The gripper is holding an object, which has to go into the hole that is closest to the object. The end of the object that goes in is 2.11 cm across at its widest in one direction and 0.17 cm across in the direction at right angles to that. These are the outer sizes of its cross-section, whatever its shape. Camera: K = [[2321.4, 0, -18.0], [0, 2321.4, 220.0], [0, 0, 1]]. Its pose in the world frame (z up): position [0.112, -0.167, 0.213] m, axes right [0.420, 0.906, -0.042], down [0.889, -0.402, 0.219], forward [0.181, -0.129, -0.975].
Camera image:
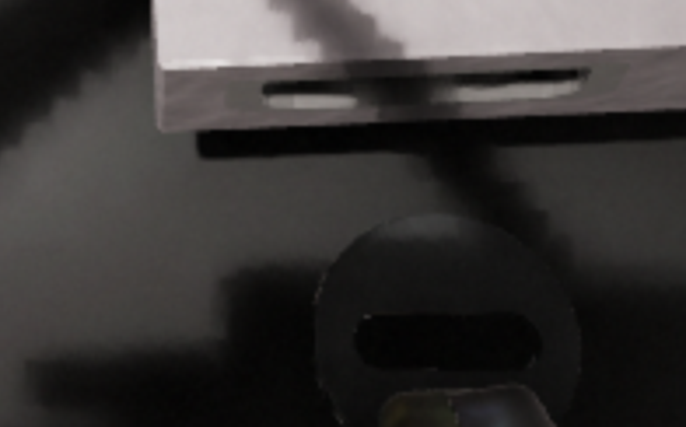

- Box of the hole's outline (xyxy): [260, 68, 588, 108]
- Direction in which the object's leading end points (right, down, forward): [-0.01, -0.95, 0.30]

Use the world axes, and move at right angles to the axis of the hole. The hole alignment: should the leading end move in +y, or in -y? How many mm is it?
-y, 0.2 mm

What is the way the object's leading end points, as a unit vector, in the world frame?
[-0.80, 0.33, -0.50]

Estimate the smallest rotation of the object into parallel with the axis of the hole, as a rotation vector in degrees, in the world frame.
[0, 1, 1]
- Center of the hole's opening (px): [422, 89]

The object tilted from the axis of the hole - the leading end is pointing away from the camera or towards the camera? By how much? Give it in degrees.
Away, 1°
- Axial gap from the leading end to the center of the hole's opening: 11.2 mm
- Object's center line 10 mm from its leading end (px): [443, 335]
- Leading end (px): [434, 212]
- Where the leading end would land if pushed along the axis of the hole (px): [422, 79]

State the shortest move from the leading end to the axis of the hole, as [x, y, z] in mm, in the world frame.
[1.2, -0.2, -2.1]
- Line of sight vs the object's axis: 73°

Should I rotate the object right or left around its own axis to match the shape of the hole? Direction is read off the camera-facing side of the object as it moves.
Left

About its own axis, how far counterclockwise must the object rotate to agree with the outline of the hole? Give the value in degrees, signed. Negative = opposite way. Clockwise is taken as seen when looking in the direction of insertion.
8
